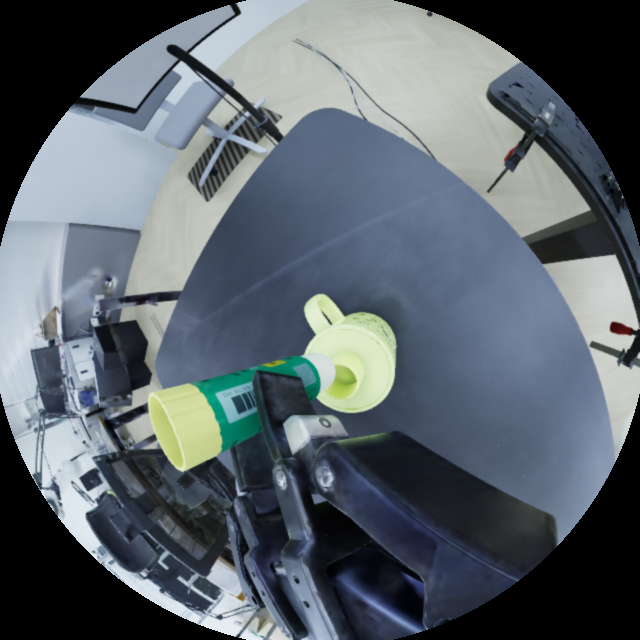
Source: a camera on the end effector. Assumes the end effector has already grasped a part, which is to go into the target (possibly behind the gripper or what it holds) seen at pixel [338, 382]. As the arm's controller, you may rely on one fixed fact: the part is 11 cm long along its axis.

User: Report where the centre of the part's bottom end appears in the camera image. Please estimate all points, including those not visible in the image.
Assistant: [319, 370]

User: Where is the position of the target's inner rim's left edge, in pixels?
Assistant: [321, 379]

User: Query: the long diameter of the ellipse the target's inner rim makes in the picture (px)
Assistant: 36 px

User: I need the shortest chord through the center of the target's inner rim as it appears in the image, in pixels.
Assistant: 33 px

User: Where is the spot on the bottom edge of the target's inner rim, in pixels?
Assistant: [338, 398]

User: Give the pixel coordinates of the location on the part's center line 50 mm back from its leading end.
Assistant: [271, 391]

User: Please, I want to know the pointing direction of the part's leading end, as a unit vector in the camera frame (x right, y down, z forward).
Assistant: [0.50, -0.04, 0.87]

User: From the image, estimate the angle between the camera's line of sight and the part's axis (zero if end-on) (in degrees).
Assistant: 33.2°

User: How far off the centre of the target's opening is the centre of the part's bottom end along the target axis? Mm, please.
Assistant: 13.5 mm

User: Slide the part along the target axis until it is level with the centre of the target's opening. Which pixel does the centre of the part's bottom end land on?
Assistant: [325, 364]

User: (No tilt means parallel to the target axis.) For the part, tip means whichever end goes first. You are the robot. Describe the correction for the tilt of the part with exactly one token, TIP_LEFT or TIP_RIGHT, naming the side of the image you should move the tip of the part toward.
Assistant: TIP_LEFT

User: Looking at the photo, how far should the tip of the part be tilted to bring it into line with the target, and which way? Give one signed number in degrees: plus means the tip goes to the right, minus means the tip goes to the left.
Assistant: -10.8°

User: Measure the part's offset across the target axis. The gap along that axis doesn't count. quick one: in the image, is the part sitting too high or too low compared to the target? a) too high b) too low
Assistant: a

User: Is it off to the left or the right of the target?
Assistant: left

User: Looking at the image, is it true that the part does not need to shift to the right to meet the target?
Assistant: No

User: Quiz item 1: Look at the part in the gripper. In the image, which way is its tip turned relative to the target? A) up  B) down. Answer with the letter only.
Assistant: B

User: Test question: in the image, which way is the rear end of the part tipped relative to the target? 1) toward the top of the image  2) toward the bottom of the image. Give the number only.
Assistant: 1
